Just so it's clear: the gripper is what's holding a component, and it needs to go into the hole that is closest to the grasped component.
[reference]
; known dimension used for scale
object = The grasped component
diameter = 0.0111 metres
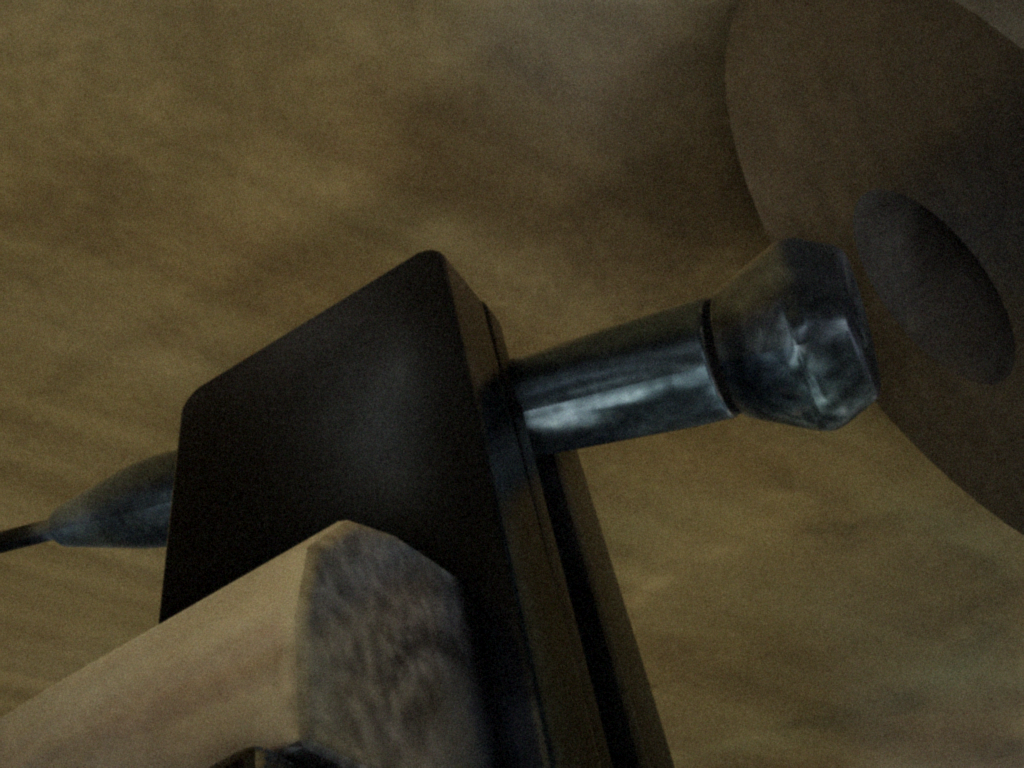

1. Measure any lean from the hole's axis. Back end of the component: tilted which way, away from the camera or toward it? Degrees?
Away from the camera, 24.9°

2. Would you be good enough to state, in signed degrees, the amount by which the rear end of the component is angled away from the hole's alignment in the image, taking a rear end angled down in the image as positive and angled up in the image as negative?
-19.4°

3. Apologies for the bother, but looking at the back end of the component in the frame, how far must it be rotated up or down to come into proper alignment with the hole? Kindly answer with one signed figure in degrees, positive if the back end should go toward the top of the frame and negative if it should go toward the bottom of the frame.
-19.4°

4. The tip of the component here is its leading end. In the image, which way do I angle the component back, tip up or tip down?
Tip up
